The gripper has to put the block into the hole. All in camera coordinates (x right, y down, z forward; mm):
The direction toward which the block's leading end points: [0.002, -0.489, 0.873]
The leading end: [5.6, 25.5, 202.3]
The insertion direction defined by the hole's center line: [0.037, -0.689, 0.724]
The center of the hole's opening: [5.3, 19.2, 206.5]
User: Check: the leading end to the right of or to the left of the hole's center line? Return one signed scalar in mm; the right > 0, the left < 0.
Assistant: 0.6
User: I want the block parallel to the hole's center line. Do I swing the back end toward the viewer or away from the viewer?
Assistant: Away
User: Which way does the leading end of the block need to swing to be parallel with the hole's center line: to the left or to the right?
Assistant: Right
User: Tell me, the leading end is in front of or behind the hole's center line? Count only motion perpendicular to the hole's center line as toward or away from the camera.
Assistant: Behind
